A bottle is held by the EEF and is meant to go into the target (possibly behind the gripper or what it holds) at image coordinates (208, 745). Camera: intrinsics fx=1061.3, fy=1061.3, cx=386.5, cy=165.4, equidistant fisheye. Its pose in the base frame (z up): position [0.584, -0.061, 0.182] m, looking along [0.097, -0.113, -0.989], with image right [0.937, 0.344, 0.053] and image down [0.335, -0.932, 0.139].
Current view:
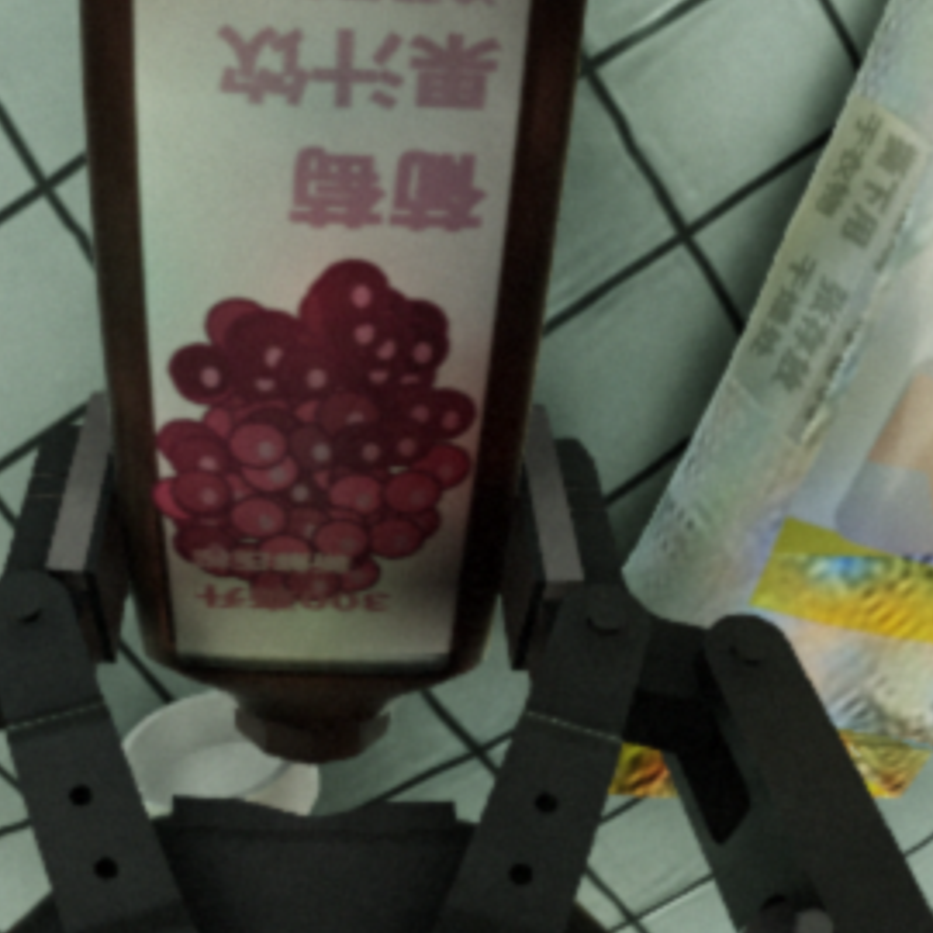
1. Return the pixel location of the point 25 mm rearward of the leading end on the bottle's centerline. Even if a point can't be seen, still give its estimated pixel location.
(313, 612)
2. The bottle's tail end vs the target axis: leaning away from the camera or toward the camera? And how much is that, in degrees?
Toward, 19°
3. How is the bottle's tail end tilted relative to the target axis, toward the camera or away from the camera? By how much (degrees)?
Toward, 19°
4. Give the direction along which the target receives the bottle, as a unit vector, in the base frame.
[0.51, -0.86, 0.00]
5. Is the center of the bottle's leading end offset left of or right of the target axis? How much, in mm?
Right, 21.6 mm
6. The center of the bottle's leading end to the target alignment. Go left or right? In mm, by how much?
Left, 21.6 mm
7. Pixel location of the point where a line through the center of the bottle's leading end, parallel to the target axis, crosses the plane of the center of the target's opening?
(319, 723)
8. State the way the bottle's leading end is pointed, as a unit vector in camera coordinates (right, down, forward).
[-0.05, 0.91, 0.41]
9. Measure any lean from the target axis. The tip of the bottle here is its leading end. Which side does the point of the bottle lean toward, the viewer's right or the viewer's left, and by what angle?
The viewer's left, 8°
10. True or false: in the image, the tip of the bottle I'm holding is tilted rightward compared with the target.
False
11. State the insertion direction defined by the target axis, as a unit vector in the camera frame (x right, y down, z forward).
[0.18, 0.97, 0.15]
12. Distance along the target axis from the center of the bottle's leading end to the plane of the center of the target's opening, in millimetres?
6.3 mm
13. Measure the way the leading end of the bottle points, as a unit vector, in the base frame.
[0.29, -0.91, -0.28]
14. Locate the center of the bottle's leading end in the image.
(312, 698)
